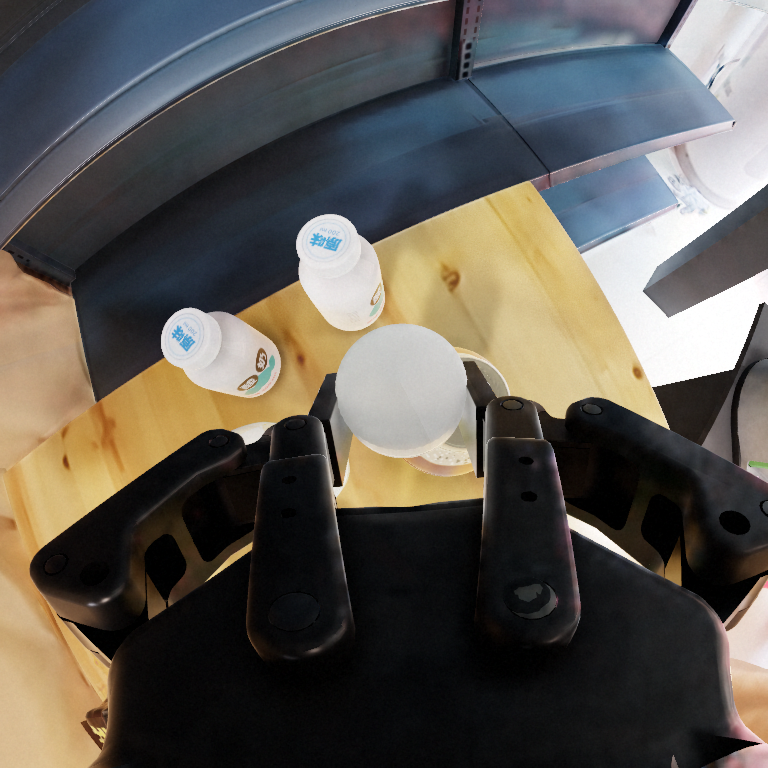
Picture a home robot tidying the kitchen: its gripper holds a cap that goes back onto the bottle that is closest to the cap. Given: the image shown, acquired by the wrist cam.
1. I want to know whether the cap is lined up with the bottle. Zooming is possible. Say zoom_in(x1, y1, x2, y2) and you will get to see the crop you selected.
zoom_in(300, 230, 690, 620)
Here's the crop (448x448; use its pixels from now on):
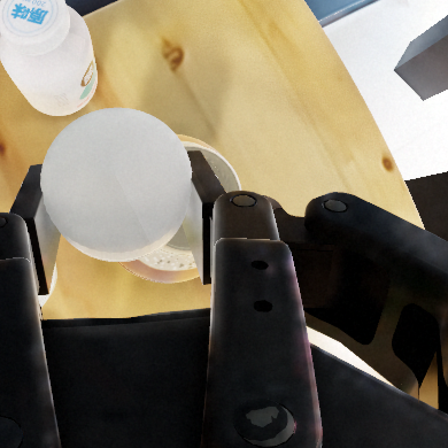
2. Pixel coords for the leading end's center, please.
(118, 192)
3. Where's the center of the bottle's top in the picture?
(189, 198)
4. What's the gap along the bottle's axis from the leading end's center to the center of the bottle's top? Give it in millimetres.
Can't tell exactly from nearly end-on: roughly 1 to 15 mm. A side view would settle it.
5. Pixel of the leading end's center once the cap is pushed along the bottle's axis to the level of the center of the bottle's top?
(119, 194)
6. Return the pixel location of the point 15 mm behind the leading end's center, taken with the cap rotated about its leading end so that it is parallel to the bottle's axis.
(118, 187)
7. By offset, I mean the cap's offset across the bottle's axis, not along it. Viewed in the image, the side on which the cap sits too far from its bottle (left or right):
Left
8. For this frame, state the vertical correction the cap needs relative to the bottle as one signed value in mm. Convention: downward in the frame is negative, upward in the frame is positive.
-1 mm
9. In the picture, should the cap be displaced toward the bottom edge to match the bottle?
Yes
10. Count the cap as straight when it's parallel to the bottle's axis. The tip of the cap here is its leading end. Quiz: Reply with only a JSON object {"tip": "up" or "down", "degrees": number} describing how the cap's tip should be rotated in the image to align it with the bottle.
{"tip": "up", "degrees": 11}
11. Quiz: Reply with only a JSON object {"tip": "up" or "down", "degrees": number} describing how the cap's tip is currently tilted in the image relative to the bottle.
{"tip": "down", "degrees": 11}
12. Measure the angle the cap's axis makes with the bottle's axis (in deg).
12°
